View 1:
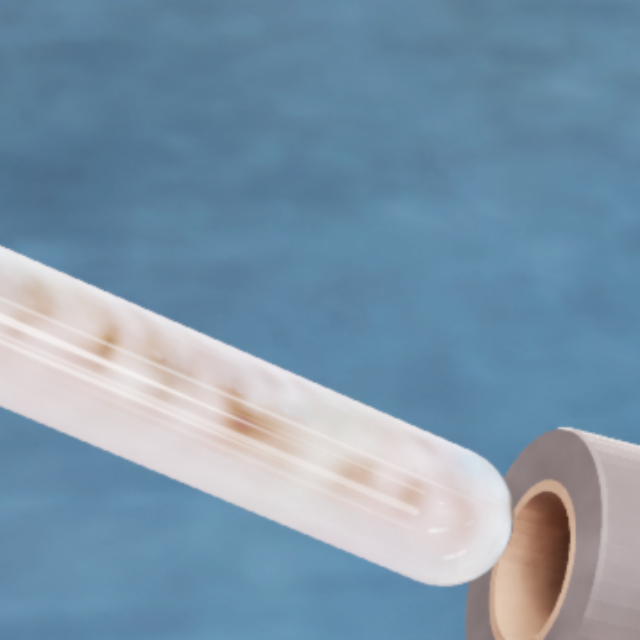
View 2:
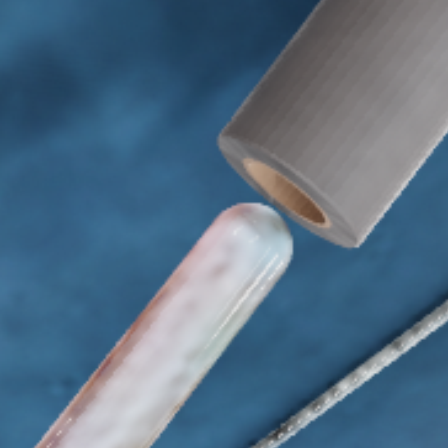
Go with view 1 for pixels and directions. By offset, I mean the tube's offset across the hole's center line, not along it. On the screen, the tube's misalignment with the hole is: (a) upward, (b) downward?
(a) upward
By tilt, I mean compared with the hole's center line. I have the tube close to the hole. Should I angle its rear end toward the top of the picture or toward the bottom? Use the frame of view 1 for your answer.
Bottom
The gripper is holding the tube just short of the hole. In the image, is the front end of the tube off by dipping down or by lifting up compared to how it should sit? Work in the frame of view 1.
down
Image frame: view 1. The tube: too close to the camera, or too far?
Too close
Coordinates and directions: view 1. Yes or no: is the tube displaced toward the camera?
Yes
